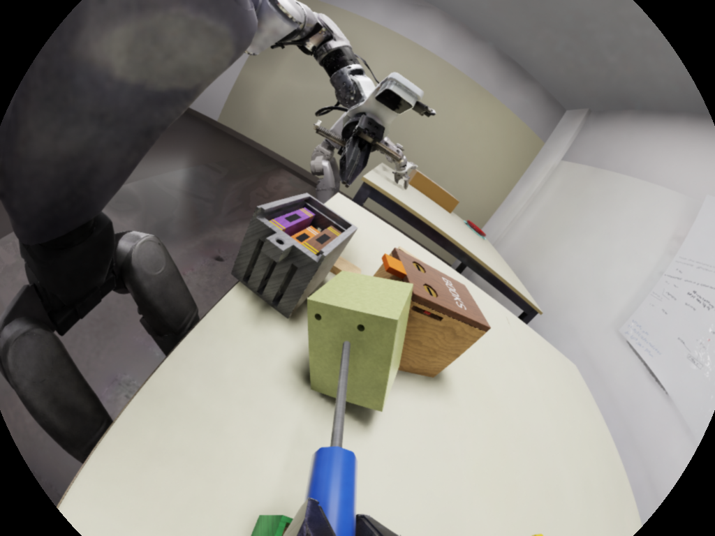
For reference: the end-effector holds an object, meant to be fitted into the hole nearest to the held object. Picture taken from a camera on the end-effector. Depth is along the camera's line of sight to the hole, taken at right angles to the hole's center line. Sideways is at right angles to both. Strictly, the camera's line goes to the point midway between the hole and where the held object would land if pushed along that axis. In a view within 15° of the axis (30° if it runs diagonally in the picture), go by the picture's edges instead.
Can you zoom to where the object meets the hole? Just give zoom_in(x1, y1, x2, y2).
zoom_in(280, 290, 380, 390)
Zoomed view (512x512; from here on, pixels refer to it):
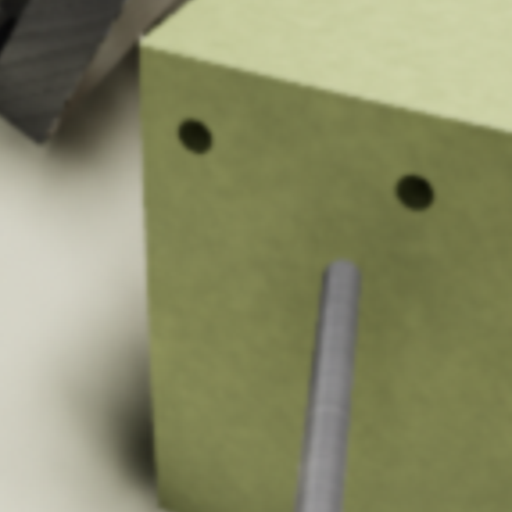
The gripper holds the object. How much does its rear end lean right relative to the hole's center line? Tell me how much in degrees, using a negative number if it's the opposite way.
+16
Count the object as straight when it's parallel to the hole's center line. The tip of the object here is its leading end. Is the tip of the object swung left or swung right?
It's swung left.
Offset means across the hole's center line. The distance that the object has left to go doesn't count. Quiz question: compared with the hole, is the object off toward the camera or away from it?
Away from it
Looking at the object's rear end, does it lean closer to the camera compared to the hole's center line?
yes
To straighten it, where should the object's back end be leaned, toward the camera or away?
It should be leaned away from the camera.
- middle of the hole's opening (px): [414, 192]
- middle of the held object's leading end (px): [343, 268]
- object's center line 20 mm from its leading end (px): [331, 374]
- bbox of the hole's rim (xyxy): [395, 174, 434, 210]
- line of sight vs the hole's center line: 36 degrees
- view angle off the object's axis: 34 degrees
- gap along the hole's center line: 15.9 mm
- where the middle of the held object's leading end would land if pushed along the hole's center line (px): [390, 200]
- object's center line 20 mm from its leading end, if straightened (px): [270, 369]
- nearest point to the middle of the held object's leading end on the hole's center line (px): [368, 261]
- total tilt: 19 degrees
